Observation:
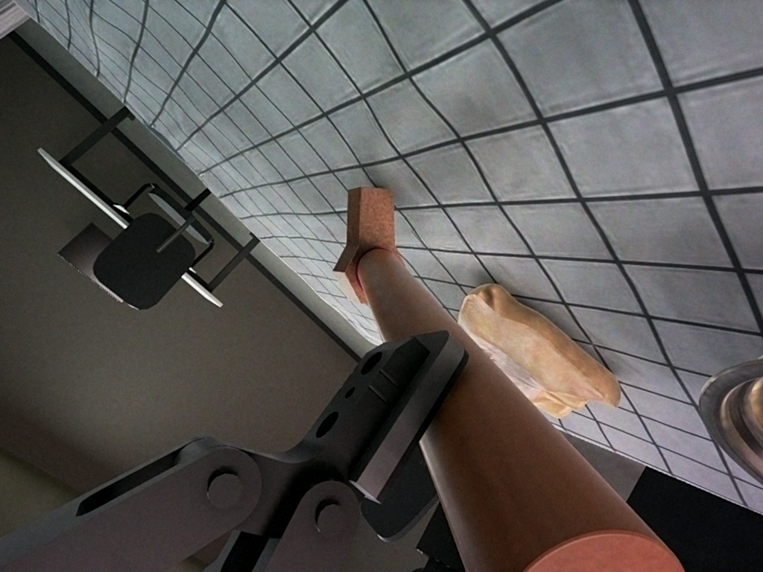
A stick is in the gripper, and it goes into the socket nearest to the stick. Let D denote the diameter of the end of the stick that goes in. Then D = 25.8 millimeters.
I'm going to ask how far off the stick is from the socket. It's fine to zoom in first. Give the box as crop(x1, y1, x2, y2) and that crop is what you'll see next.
crop(300, 160, 520, 380)
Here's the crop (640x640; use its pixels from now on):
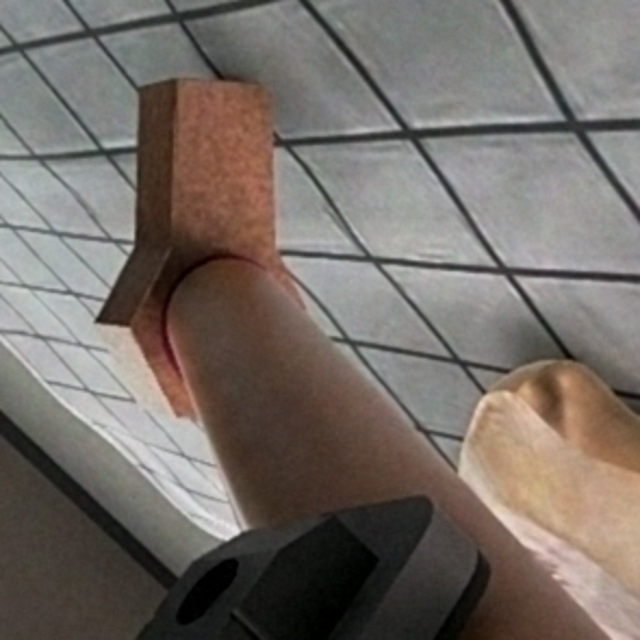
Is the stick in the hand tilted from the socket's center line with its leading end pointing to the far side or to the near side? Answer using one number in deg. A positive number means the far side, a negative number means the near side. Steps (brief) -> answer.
Leading end at (228, 320)
50 mm back along its center line: (261, 373)
If it were straight, that would be at (361, 333)
The difference has a component of 84.3 px to the near side
At about 4.87 px/mm, that's 84.3 / 4.87 = 17.3 mm
Its tail end leans asin(17.3 / 50) = 20° that way, so its leading end points to the far side
Answer: 20
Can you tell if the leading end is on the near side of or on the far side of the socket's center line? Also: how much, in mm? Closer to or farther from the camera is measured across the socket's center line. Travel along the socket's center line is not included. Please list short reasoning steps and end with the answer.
Leading end at (228, 320), socket at (225, 325)
Gap along the axis ≈ 7.3 mm
Pushed straight in, it lands at (212, 318)
Its miss has a component of 13.4 px to the near side
Scale that way ≈ 4.15 px/mm
Offset = 13.4 / 4.15 = 3.2 mm
Answer: Near side, 3.2 mm
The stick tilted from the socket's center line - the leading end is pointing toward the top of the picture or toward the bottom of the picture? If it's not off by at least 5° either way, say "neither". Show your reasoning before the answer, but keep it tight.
Leading end at (228, 320)
50 mm back along its center line: (261, 373)
If it were straight, that would be at (361, 333)
The difference has a component of 49.2 px toward the bottom of the picture
At about 5.72 px/mm, that's 49.2 / 5.72 = 8.6 mm
Its tail end leans asin(8.6 / 50) = 10° that way, so its leading end points toward the top of the picture
Answer: Up
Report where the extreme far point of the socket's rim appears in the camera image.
(281, 330)
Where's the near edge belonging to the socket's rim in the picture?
(166, 319)
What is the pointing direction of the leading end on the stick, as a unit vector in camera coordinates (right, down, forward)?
[-0.12, -0.21, 0.97]
